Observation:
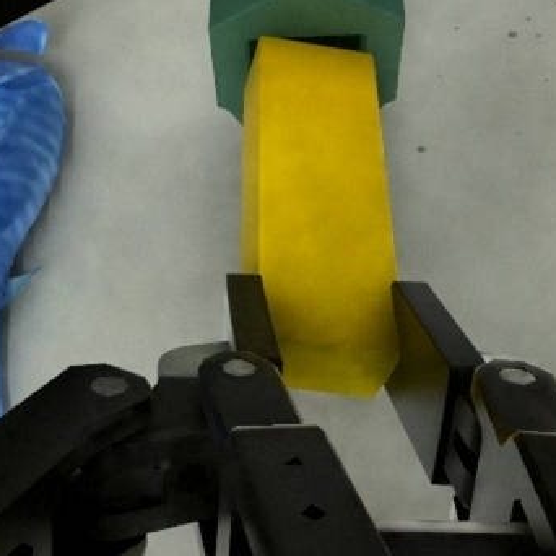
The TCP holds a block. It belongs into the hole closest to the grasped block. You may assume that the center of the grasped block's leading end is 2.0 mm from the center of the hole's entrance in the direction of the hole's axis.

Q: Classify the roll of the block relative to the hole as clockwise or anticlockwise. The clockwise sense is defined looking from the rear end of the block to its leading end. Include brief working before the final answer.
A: Across its leading end, its midline runs from (251, 62) to (361, 80)
Matched to the hole, that would run from (250, 74) to (364, 69)
So it's rolled about 16° clockwise
So: clockwise
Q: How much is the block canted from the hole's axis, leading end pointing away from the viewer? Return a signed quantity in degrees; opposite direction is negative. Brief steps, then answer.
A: If it were straight, the block would be seen about 44° from end-on
It's seen about 42° from end-on
Its rear end leans 44 - 42 = 2° toward the viewer, so its leading end points away from the viewer
So: 2
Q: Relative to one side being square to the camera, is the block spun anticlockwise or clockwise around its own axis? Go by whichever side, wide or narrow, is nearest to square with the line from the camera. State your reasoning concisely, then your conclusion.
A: Across its leading end, its midline runs from (251, 62) to (361, 80)
Square to the camera, that would run from (250, 75) to (364, 67)
So it's rolled about 17° clockwise
So: clockwise
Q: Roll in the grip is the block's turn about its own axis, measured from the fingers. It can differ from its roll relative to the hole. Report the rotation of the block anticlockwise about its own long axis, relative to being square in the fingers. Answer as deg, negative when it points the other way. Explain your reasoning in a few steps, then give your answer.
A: Across its leading end, its midline runs from (251, 62) to (361, 80)
Square in the fingers, that would run from (250, 68) to (363, 75)
So it's rolled about 7° clockwise
So: -7
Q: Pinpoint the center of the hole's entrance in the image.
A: (305, 66)
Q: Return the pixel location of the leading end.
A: (306, 71)
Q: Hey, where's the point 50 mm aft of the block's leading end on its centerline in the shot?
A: (313, 232)
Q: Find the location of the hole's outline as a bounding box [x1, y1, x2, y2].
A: [245, 33, 367, 97]
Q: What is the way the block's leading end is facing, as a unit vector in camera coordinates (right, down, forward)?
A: [0.05, -0.80, 0.60]
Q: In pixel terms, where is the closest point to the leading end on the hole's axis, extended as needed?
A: (306, 72)
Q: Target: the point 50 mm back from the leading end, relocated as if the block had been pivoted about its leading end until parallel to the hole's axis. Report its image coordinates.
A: (312, 239)
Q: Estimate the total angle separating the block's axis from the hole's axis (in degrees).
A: 3 deg
